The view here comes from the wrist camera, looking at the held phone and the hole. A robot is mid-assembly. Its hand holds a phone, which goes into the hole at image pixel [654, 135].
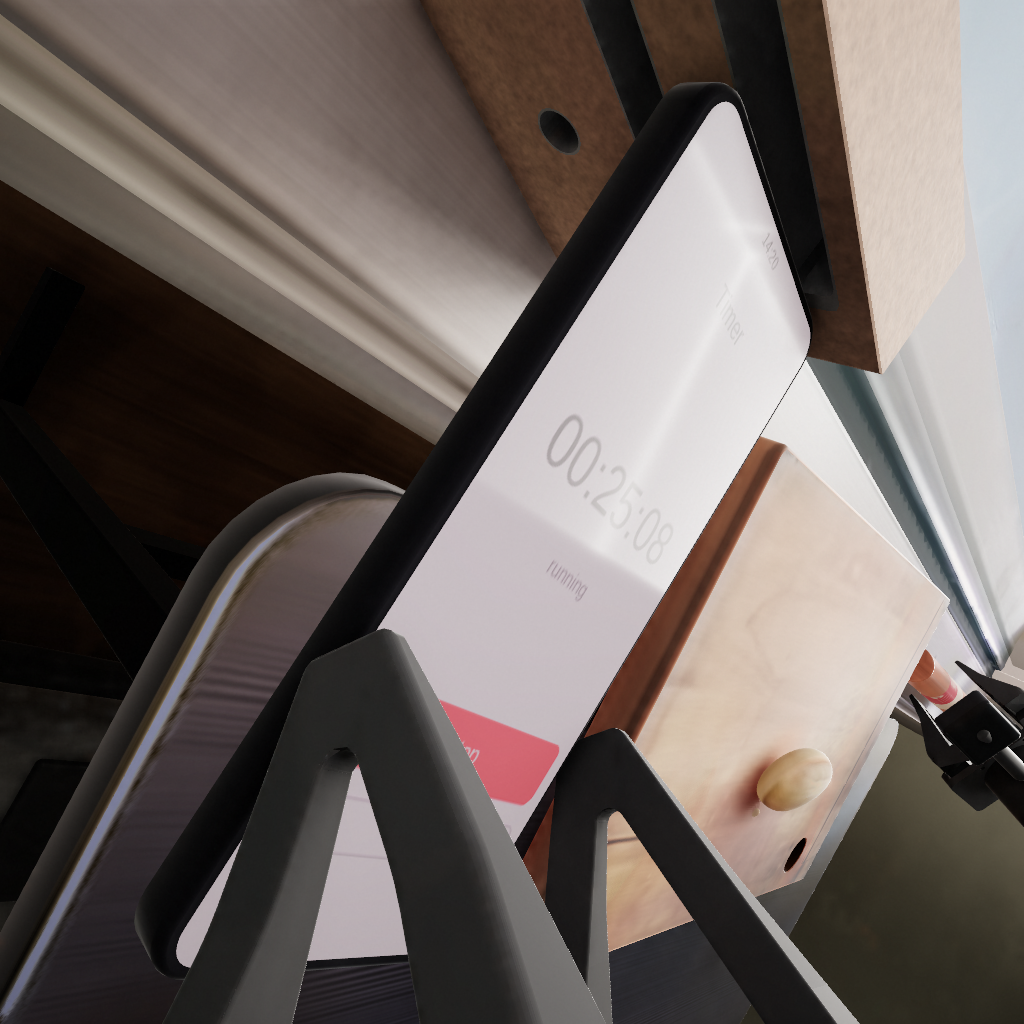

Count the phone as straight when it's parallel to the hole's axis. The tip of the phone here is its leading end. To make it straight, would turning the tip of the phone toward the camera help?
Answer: No

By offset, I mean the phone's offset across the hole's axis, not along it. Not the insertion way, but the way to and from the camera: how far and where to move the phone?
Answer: 8 mm farther from the camera

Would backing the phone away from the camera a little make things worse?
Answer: No

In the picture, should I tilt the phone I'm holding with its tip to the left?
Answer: No

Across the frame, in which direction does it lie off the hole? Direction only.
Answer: right

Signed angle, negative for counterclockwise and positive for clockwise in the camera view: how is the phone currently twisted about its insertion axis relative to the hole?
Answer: 2°
